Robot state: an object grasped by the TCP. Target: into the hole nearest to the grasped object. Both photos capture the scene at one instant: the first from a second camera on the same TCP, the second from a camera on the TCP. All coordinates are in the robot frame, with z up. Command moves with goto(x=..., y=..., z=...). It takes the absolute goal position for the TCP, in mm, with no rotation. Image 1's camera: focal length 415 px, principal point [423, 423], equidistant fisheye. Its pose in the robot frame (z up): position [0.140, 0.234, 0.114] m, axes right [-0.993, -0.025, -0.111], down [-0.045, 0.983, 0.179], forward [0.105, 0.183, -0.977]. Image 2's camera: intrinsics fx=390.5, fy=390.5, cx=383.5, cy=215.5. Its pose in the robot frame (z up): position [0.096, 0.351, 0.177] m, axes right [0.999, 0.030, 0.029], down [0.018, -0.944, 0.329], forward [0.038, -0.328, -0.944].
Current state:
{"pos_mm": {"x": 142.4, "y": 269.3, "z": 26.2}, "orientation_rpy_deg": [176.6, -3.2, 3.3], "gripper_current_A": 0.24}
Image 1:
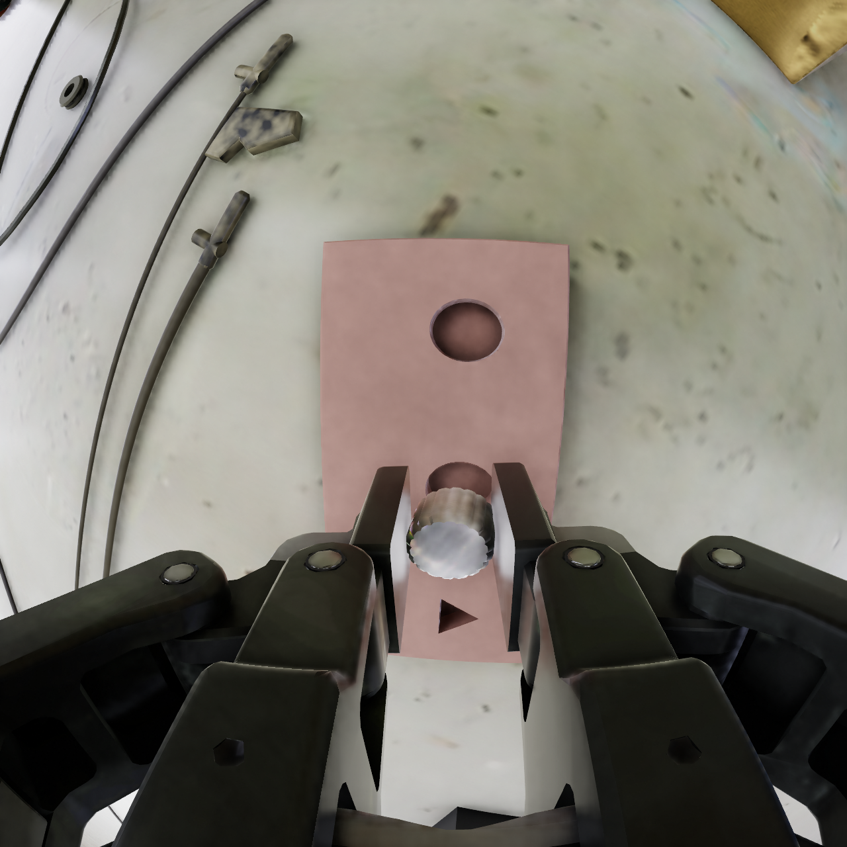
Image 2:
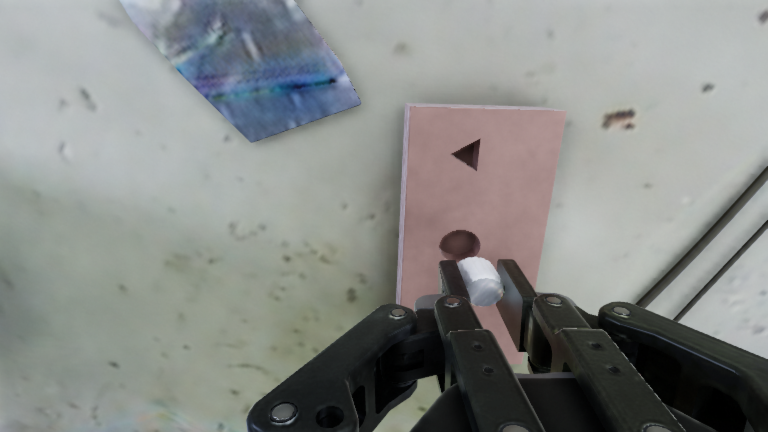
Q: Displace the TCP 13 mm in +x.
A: goto(x=155.4, y=269.3, z=26.2)
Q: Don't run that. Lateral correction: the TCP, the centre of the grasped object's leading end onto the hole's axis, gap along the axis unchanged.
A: goto(x=141.7, y=271.1, z=26.2)
